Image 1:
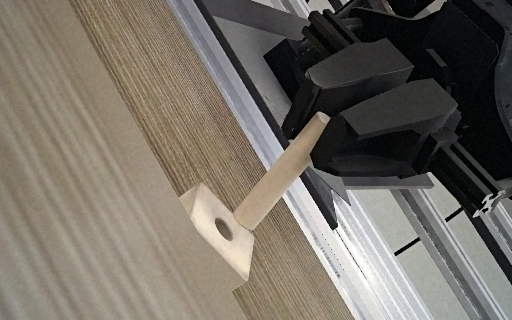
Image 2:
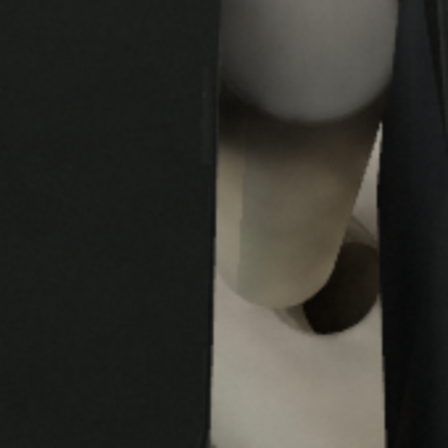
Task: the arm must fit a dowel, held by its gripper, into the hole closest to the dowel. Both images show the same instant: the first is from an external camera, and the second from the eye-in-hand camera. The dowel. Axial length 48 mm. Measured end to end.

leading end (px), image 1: (242, 221)
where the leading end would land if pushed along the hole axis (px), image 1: (225, 233)
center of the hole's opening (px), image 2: (320, 270)
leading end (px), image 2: (273, 244)
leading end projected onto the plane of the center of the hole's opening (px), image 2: (292, 259)
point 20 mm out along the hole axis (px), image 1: (267, 198)

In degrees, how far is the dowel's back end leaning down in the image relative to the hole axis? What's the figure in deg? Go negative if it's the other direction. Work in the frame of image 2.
-4

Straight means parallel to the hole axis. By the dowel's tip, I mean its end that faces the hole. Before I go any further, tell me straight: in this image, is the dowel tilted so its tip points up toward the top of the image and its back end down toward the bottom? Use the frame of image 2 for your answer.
No
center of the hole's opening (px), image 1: (224, 228)

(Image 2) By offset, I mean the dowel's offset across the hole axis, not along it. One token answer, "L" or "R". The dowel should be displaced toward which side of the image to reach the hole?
R

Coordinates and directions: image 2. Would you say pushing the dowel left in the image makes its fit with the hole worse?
Yes

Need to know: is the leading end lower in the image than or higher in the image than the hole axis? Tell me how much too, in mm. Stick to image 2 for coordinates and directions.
0.9 mm higher
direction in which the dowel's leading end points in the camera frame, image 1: [-0.61, 0.73, 0.32]
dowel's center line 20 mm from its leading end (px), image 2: (283, 175)
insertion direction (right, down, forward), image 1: [-0.75, 0.56, 0.36]

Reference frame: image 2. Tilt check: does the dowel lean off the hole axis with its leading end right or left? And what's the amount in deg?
13° left

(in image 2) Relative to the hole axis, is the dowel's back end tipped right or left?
right
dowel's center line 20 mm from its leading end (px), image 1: (278, 180)
